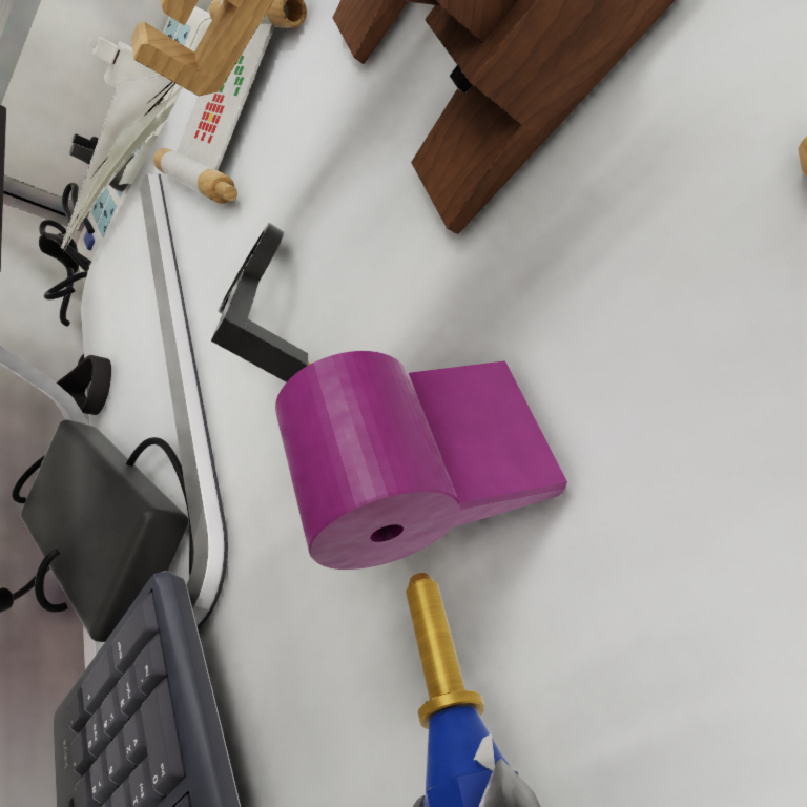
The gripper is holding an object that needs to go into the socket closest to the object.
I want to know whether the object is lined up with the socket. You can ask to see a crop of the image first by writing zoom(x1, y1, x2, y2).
zoom(290, 440, 530, 680)
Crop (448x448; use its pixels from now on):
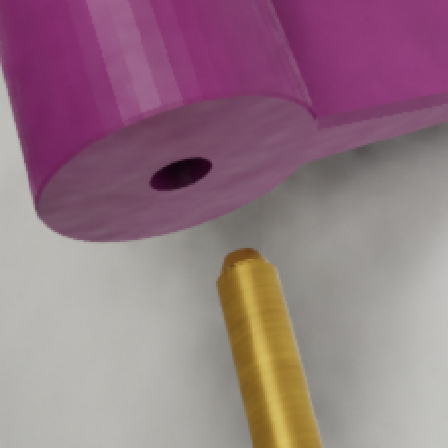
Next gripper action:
Tilt the object's tail end 4° right and 10° away from the camera, pivoting on its leading end. Move the object 4.2 mm left and 2.2 mm toward the camera. Then guide it straight in.
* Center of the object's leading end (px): (241, 256)
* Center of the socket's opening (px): (181, 174)
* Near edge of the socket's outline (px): (176, 161)
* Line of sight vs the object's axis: 61°
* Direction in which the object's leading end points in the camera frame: [-0.20, -0.70, 0.69]
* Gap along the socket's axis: 12.5 mm
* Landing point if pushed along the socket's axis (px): (213, 170)
